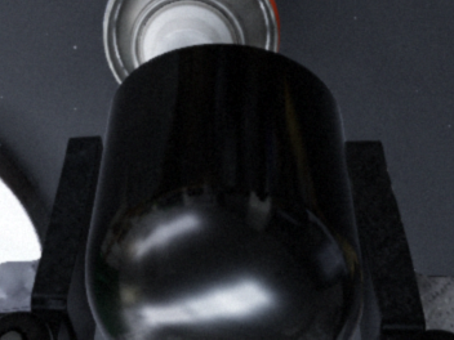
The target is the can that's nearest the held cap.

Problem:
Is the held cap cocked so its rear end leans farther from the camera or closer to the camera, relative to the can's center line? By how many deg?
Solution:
26° farther
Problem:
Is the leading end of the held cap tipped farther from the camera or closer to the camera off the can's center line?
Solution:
Closer
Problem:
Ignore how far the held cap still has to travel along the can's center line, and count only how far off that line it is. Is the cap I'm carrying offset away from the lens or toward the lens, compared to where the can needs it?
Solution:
It's offset away from the lens.
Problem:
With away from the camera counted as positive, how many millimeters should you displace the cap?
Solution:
-10.1 mm
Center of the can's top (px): (186, 63)
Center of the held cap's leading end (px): (223, 128)
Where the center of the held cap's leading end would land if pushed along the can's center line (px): (222, 103)
